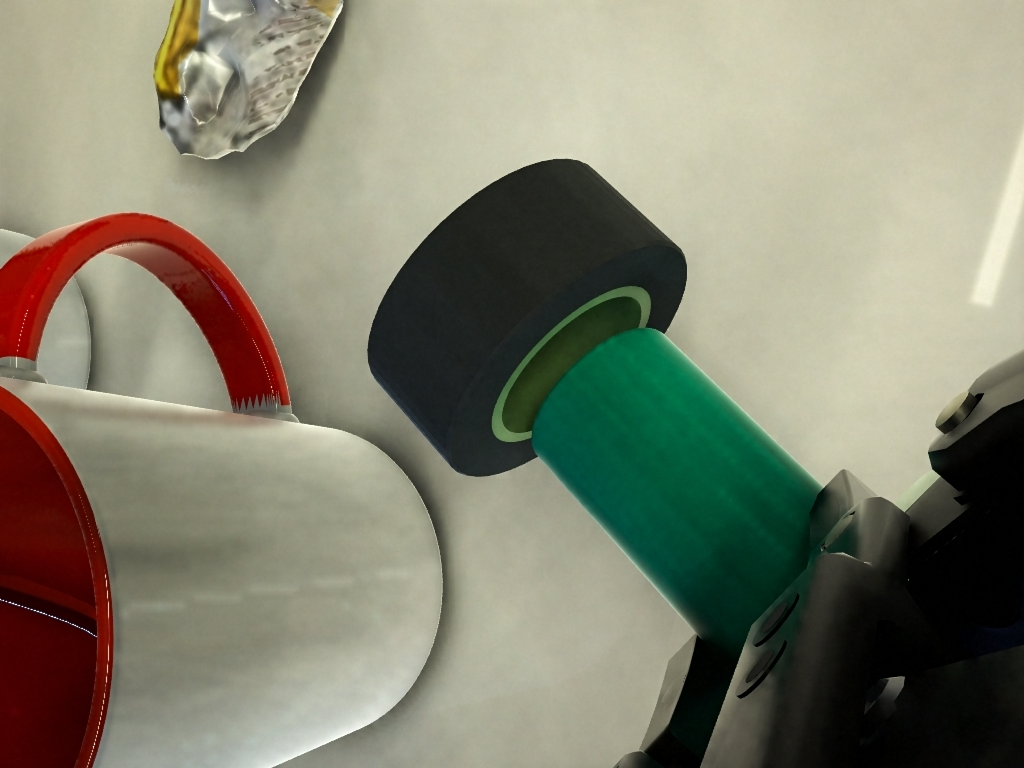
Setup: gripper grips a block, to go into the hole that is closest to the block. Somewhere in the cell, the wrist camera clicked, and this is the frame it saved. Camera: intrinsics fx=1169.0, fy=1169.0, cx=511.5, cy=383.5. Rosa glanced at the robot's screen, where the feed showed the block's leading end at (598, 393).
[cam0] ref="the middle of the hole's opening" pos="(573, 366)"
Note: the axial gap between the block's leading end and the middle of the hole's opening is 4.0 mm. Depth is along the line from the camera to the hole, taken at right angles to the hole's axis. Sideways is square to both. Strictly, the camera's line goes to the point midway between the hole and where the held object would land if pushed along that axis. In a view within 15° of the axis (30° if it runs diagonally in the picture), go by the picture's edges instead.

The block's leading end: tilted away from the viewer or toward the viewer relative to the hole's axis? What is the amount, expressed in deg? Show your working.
Leading end at (598, 393)
30 mm back along its center line: (723, 523)
If it were straight, that would be at (727, 525)
The difference has a component of 4.1 px toward the viewer
At about 1.28 px/mm, that's 4.1 / 1.28 = 3.2 mm
Its tail end leans asin(3.2 / 30) = 6° that way, so its leading end points away from the viewer
Final answer: away, 6 deg
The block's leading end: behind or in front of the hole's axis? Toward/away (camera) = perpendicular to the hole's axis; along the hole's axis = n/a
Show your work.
Leading end at (598, 393), hole at (573, 366)
Gap along the axis ≈ 4.0 mm
Pushed straight in, it lands at (582, 376)
Its miss has a component of 13.7 px away from the viewer
Scale that way ≈ 2.24 px/mm
Offset = 13.7 / 2.24 = 6.1 mm
Final answer: behind
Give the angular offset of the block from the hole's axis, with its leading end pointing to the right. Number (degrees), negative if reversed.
0
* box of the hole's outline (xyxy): [502, 296, 641, 432]
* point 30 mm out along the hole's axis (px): (704, 500)
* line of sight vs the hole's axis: 69 deg
